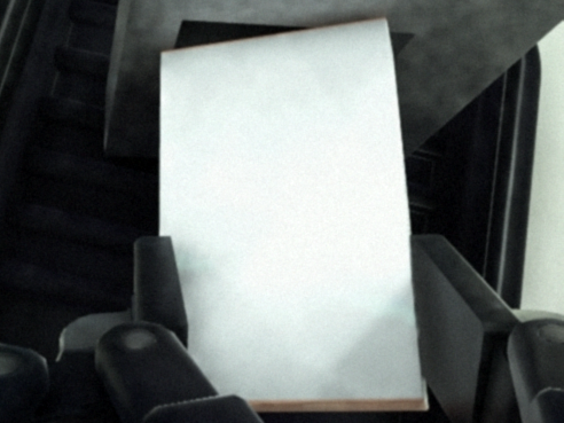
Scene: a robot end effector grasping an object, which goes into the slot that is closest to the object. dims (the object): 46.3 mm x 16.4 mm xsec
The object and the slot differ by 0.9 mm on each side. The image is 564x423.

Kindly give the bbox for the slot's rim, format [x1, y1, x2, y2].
[170, 19, 416, 71]
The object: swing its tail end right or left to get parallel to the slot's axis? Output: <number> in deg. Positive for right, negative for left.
0
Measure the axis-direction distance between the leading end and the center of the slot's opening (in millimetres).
1
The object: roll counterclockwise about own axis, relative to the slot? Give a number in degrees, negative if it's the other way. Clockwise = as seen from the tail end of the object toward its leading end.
25
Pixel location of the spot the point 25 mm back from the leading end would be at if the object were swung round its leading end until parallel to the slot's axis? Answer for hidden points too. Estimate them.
x=280, y=163
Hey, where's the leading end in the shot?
x=276, y=52
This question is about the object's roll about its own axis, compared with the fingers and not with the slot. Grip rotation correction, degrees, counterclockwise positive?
-20°
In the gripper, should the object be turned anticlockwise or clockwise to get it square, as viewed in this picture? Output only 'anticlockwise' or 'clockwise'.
clockwise
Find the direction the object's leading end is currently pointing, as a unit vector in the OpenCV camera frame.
[0.02, -0.93, 0.36]
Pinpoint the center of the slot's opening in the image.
x=288, y=47
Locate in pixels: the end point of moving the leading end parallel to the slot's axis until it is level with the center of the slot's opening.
x=275, y=48
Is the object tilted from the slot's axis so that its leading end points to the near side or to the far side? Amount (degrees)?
1° to the far side
